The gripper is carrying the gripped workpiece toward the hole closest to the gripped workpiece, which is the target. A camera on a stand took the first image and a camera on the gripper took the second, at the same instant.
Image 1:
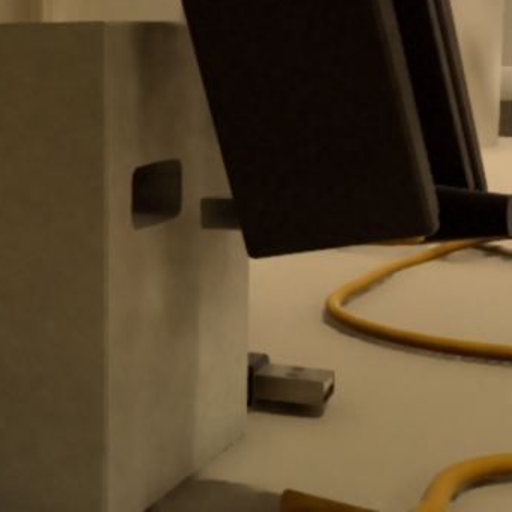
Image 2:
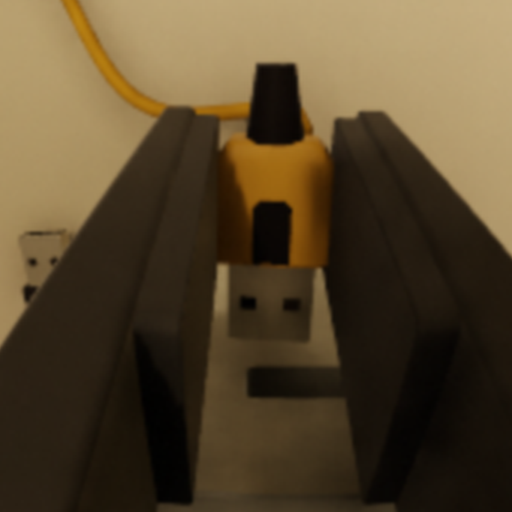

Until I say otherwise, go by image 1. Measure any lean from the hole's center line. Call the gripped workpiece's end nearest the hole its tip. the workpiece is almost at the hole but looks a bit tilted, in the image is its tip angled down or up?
its tip is angled down.
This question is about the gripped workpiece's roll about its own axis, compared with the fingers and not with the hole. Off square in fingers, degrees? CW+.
+6°
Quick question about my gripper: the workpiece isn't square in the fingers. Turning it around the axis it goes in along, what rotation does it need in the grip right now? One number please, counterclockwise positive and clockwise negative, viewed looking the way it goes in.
6°
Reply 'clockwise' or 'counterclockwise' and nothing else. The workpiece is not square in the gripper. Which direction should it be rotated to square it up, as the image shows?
counterclockwise
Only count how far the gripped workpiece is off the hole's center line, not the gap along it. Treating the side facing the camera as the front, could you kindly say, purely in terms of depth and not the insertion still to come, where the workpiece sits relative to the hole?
Behind it
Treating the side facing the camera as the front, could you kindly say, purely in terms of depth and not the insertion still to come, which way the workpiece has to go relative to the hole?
Toward the front
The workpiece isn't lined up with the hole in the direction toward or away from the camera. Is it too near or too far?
Too far
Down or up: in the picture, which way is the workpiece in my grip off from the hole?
down
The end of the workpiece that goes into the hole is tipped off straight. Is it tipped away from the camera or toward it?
away
